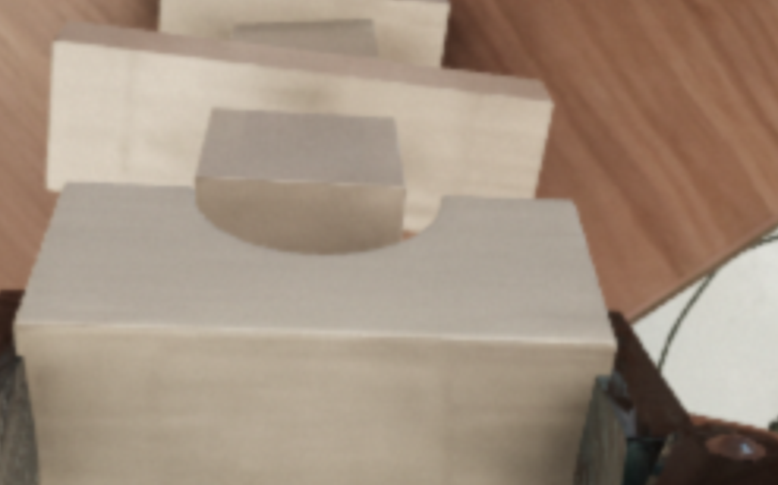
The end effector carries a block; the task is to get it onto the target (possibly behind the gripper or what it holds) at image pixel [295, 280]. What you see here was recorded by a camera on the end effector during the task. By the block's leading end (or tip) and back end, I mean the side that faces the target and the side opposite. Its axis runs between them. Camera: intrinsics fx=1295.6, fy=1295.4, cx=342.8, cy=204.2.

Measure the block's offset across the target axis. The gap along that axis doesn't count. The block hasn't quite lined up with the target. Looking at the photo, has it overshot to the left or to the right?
It has overshot to the right.

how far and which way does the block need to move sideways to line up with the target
2.7 mm left

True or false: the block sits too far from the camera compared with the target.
False

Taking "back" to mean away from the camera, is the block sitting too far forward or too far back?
too far forward

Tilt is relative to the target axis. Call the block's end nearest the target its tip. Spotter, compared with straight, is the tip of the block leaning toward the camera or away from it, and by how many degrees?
Toward the camera, 8.9°

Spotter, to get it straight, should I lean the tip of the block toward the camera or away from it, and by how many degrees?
Away from the camera, 8.9°

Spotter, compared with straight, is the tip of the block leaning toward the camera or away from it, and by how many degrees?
Toward the camera, 8.9°
